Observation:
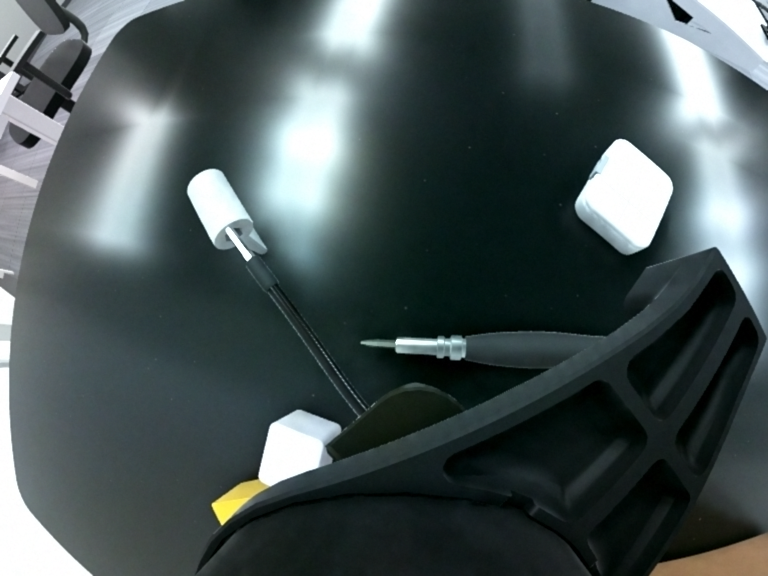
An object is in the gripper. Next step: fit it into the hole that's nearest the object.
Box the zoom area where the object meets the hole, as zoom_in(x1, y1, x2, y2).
zoom_in(150, 200, 260, 310)
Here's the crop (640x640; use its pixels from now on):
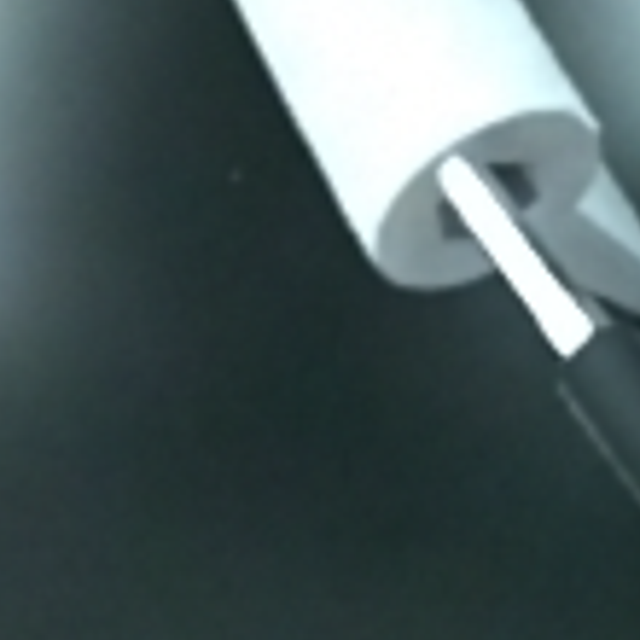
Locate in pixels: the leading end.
x=455, y=167
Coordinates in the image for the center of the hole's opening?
x=489, y=201
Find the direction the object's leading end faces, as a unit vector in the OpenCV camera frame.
[-0.66, -0.73, 0.19]
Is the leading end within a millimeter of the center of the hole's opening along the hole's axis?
yes
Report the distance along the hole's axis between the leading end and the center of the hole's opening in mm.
0.5 mm
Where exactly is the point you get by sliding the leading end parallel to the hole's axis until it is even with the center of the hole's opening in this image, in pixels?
x=452, y=162
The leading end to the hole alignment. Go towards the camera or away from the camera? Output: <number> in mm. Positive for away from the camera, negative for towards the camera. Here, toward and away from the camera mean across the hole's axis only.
7.7
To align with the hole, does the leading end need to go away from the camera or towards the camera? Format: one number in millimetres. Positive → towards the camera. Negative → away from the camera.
-7.7
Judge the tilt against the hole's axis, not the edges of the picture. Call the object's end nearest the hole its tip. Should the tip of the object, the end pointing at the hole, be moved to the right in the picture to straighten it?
Yes
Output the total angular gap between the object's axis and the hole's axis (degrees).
5°
